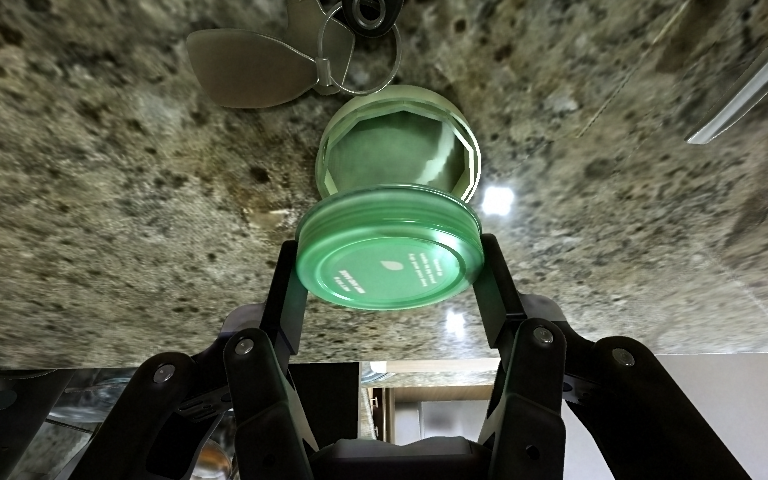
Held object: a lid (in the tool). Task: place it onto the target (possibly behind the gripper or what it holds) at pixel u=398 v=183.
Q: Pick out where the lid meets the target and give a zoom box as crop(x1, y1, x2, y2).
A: crop(190, 40, 490, 340)
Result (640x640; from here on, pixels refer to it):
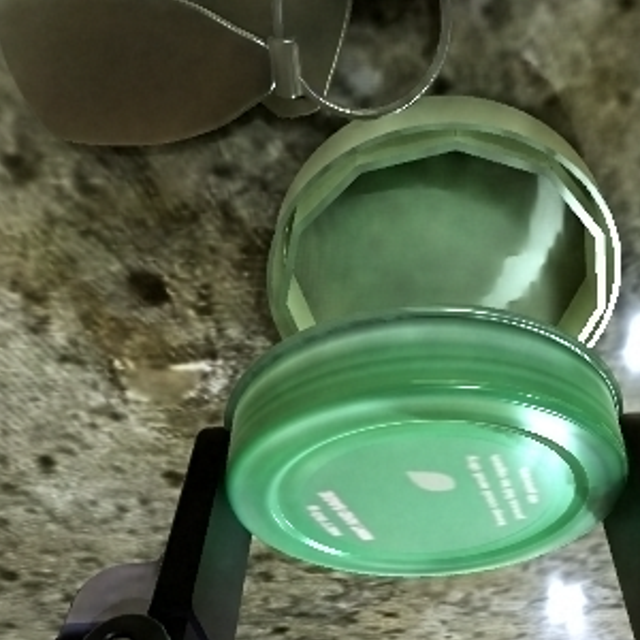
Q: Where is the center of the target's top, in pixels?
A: [444, 305]
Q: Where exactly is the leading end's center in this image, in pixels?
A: [423, 438]
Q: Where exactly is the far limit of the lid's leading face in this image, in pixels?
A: [431, 521]
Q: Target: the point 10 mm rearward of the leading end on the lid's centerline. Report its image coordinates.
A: [426, 485]
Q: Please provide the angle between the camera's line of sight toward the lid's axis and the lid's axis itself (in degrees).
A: 57
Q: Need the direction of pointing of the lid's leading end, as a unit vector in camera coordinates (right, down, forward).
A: [-0.03, -0.83, 0.56]
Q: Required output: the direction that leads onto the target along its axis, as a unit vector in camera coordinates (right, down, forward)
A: [-0.02, -0.74, 0.68]
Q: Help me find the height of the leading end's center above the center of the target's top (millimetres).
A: 20.6
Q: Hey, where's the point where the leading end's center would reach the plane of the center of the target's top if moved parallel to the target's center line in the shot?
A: [420, 365]
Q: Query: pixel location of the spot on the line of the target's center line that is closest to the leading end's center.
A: [450, 379]
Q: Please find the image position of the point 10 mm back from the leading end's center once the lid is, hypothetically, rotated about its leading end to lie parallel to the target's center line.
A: [425, 480]
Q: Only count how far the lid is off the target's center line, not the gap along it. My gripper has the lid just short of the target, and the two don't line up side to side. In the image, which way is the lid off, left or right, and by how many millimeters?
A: Left, 5.5 mm
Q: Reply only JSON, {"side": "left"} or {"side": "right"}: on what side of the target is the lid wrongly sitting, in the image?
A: {"side": "left"}
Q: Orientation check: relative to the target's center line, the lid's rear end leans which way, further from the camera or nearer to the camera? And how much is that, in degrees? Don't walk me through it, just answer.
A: 9° further
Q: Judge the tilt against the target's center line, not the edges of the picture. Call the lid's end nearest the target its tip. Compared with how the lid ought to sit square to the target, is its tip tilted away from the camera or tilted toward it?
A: Toward it
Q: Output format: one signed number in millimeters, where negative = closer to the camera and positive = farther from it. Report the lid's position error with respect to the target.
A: 15.0
